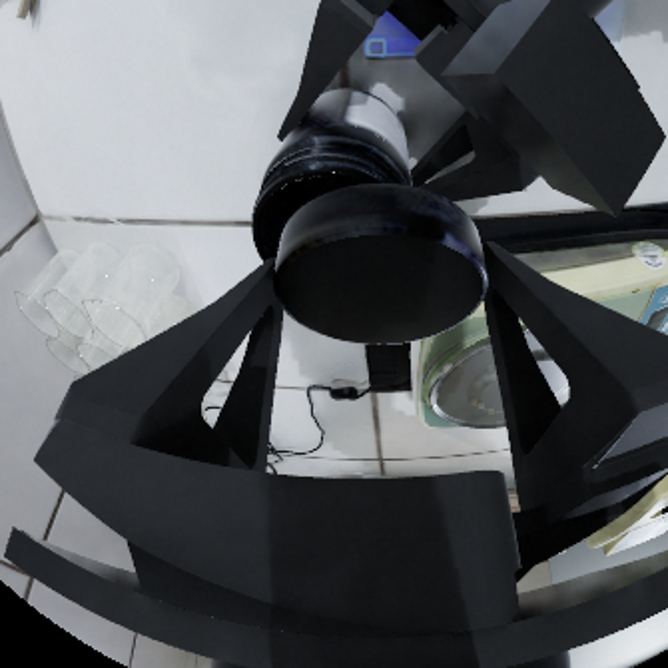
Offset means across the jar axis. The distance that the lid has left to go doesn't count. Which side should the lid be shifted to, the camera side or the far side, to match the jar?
The far side, 4.8 mm.
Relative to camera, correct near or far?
Far
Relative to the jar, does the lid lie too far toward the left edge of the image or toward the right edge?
It lies too far toward the right edge.
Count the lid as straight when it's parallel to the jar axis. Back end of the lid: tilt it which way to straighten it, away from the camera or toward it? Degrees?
Toward the camera, 12°
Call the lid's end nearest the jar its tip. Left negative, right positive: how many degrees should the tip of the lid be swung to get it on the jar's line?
3°
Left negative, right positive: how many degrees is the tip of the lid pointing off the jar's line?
-3°
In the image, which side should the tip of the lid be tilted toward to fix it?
Right
